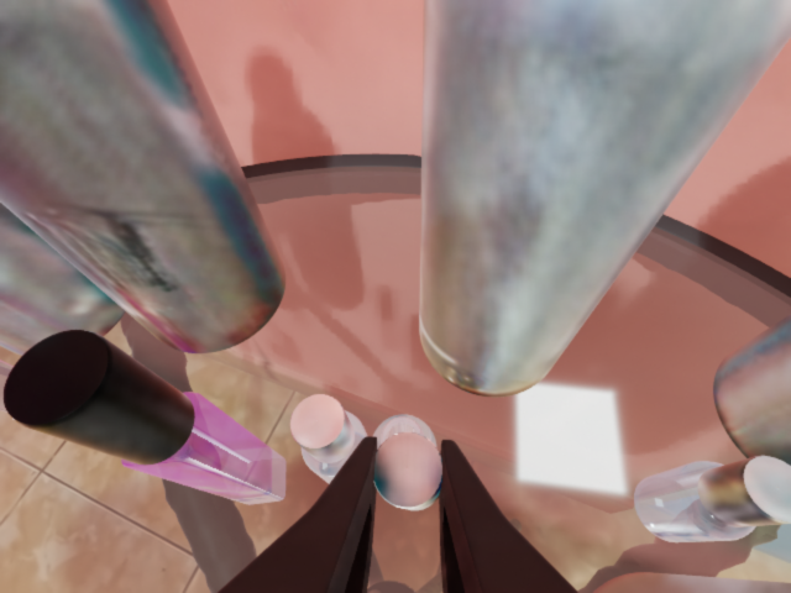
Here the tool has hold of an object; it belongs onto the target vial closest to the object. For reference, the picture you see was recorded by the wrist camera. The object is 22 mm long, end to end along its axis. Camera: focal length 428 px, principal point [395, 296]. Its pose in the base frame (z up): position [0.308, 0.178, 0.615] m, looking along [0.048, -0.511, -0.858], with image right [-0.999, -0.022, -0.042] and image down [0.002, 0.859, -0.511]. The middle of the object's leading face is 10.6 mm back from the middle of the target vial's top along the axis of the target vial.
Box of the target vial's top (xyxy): [382, 416, 421, 456]
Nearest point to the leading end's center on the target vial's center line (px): [400, 427]

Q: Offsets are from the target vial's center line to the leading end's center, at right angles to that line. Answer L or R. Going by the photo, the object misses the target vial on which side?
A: R

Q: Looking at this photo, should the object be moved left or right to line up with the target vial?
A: It should be moved left.

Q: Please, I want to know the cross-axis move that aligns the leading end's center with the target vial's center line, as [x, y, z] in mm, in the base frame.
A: [3.9, -13.5, 0.0]
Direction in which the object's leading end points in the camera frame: [0.11, 0.46, 0.88]
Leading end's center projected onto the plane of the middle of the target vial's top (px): [414, 482]
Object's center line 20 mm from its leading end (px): [407, 469]

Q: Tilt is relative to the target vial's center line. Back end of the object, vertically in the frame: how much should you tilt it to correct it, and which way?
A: 3°, up

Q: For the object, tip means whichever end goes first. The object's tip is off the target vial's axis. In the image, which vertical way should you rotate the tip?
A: Down

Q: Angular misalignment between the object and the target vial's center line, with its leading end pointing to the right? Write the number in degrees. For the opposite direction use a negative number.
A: 4

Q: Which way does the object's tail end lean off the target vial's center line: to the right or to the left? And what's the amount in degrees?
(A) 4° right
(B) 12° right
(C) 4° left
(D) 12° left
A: C
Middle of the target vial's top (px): [401, 436]

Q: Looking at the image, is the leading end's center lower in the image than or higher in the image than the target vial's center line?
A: Lower
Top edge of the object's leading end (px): [413, 445]

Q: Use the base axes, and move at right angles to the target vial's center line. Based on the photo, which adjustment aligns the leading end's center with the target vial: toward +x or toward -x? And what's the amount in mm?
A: +x, 3.9 mm
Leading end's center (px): [414, 477]
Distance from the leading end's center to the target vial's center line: 14.0 mm
